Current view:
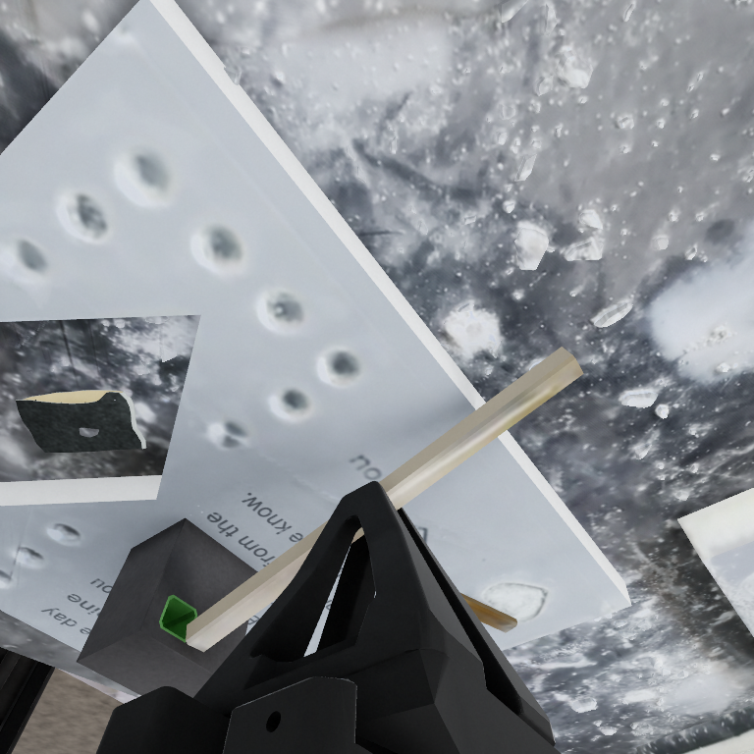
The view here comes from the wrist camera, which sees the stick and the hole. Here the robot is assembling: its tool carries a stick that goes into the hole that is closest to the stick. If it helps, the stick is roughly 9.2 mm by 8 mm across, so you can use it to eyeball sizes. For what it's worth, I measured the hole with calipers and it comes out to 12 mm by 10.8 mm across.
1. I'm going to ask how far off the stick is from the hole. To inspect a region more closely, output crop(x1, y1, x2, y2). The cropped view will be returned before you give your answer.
crop(130, 580, 270, 720)
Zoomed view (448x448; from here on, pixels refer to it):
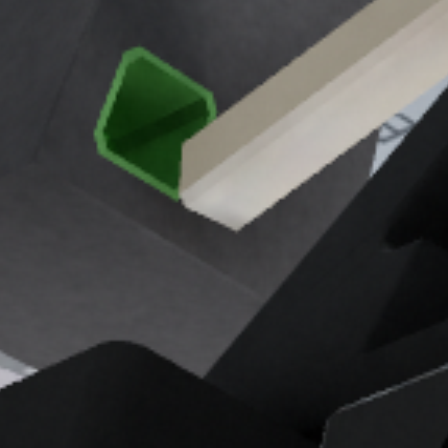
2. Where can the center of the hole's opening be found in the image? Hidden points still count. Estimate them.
(157, 122)
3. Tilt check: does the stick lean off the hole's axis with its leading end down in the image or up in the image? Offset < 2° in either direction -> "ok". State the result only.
down
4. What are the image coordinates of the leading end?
(212, 185)
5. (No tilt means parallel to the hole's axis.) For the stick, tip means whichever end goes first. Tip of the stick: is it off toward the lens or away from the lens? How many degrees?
Toward the lens, 11°
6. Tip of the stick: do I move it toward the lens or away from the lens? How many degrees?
Away from the lens, 11°
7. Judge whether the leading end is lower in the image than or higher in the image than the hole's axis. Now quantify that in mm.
lower, 8 mm
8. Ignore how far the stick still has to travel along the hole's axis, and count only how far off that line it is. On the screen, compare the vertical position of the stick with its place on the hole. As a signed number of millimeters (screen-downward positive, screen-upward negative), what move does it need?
-8 mm
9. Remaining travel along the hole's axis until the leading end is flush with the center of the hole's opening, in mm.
4 mm
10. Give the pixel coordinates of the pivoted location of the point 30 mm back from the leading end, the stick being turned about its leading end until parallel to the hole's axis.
(416, 92)
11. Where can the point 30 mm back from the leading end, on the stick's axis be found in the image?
(424, 27)
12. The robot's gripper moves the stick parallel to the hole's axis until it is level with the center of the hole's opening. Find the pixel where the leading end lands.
(185, 197)
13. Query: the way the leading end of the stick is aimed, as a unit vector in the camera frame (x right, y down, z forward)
[-0.79, 0.61, 0.10]
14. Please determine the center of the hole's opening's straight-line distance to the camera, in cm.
21.3 cm
